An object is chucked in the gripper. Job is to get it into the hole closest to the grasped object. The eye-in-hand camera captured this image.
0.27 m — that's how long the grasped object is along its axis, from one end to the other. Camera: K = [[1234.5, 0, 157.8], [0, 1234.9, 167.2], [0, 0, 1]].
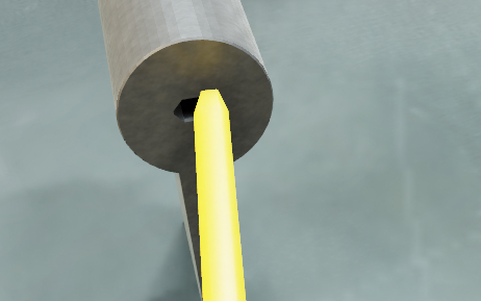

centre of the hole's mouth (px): (195, 109)
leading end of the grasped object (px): (209, 91)
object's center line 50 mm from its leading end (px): (221, 255)
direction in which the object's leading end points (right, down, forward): [0.00, -0.58, 0.81]
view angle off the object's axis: 32.0°
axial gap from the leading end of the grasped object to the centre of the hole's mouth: 4 mm
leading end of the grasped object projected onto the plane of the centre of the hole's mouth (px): (206, 80)
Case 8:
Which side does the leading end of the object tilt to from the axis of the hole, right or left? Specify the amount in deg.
right, 6.4°
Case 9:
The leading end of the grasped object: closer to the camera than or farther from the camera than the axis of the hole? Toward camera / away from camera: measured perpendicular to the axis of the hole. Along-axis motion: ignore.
closer
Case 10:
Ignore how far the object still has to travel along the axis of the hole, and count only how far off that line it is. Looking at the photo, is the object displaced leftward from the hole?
No
